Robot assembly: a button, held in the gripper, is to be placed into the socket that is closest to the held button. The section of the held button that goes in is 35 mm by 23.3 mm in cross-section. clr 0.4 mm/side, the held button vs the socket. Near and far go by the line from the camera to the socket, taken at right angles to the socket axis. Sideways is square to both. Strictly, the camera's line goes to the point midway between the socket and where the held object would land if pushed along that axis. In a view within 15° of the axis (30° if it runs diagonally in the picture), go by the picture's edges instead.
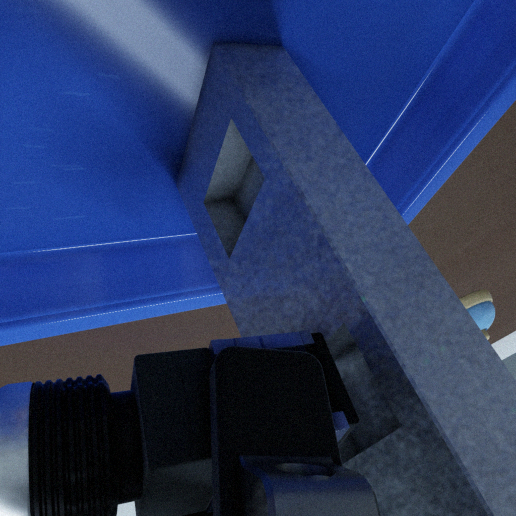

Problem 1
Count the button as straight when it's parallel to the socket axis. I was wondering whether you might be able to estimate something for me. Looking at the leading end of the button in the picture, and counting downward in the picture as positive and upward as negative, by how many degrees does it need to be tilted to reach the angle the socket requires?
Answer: -9°

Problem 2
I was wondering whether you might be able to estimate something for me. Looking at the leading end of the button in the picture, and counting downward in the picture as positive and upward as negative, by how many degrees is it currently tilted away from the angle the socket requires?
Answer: +9°

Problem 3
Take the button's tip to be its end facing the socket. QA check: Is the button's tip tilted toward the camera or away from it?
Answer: The tip is tilted 4° toward the camera.

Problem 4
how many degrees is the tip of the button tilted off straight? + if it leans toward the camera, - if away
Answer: +4°

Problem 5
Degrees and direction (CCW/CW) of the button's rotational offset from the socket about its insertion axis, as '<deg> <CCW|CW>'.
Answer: 8 CCW

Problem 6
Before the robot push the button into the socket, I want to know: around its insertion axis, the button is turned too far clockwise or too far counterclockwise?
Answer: Too far counterclockwise

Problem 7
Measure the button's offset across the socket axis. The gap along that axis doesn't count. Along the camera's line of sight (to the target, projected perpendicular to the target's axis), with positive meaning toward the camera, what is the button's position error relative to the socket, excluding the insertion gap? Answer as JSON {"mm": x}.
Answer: {"mm": -2.4}
